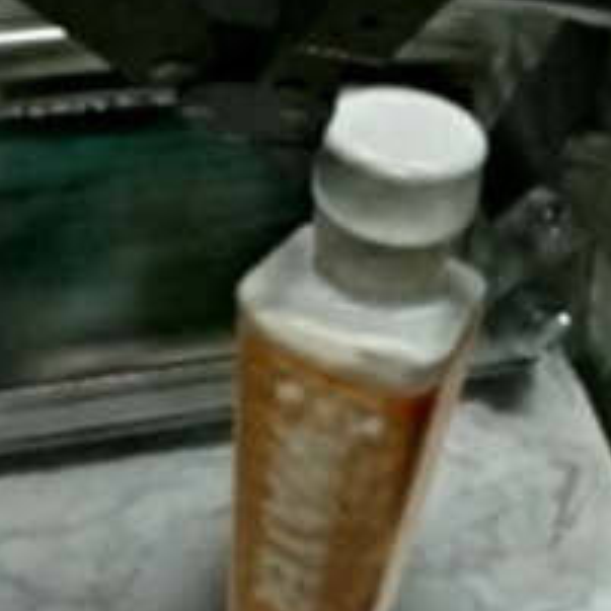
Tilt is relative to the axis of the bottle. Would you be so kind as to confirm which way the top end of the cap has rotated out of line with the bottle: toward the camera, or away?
Toward
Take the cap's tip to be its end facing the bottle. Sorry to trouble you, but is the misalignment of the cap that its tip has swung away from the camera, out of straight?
Yes
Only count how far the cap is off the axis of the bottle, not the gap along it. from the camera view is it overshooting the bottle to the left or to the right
to the right
